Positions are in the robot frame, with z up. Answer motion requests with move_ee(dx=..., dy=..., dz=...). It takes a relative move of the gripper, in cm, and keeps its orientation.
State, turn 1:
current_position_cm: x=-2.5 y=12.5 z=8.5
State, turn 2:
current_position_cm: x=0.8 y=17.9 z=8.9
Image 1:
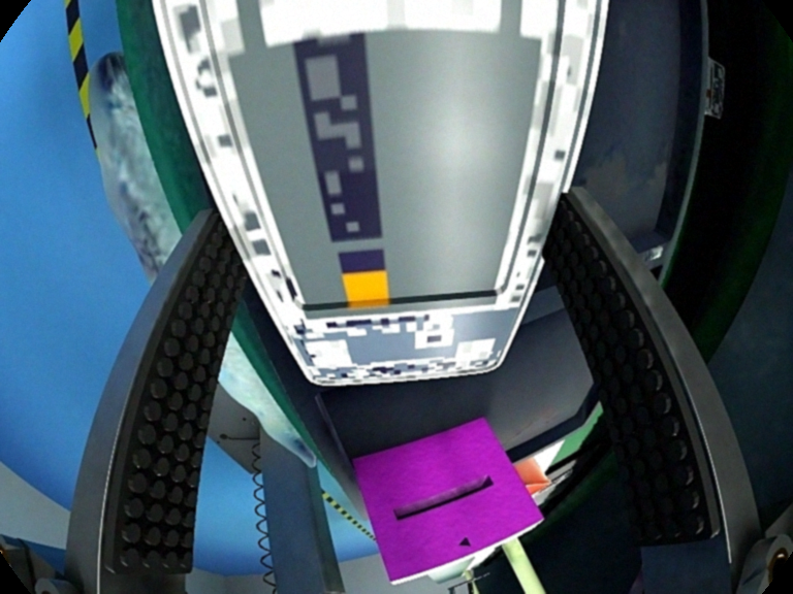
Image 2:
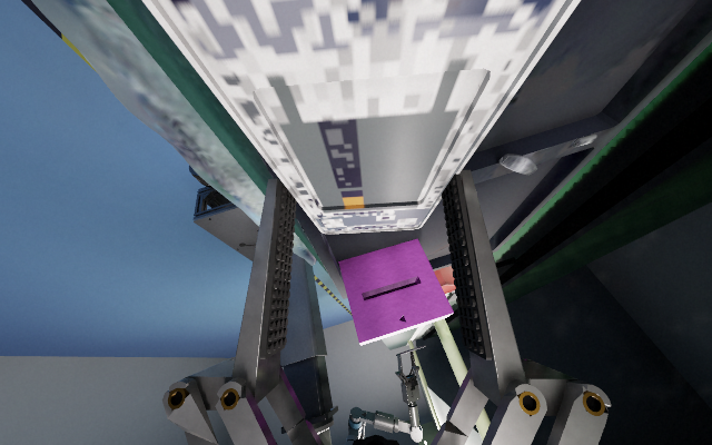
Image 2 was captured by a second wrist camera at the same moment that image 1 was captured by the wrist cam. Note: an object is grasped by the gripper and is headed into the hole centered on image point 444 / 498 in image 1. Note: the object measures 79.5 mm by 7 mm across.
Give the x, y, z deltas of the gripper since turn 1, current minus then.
x=3.3 y=5.4 z=0.4
